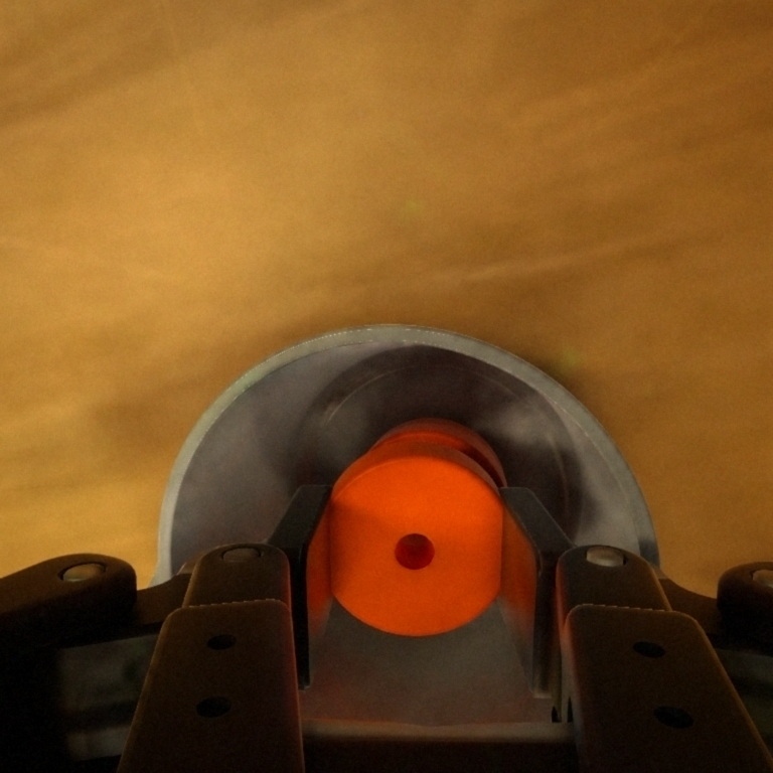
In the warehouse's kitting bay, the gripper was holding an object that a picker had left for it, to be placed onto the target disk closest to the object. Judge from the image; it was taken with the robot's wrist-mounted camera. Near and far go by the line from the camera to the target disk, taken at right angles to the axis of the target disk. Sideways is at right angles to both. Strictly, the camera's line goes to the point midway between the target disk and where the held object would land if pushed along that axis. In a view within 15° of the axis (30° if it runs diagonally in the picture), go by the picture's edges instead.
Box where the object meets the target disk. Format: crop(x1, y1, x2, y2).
crop(260, 350, 570, 660)
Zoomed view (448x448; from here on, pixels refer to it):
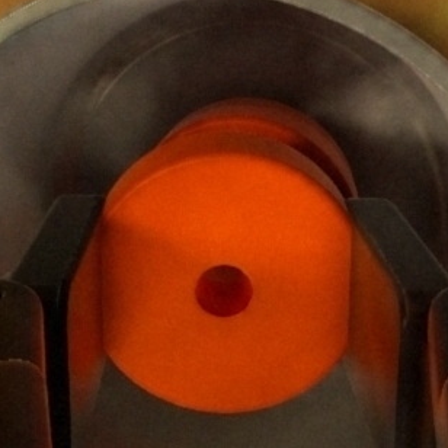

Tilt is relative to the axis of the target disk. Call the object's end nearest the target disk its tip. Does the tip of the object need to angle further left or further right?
Further right

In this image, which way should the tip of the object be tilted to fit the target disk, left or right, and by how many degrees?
Right, 11.1 degrees

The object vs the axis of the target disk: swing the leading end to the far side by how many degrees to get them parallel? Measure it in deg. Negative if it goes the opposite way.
1.1

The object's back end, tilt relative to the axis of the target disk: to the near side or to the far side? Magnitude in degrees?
1.1 degrees to the far side

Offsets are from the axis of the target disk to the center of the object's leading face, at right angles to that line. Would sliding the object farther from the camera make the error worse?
No

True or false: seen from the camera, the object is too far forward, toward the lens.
True
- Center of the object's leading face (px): (224, 255)
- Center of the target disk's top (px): (238, 233)
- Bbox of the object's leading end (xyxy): [92, 129, 356, 373]
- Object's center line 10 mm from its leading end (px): (226, 289)
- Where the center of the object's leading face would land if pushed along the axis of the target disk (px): (237, 223)
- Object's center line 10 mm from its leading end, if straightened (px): (212, 282)
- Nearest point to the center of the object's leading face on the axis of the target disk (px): (225, 266)
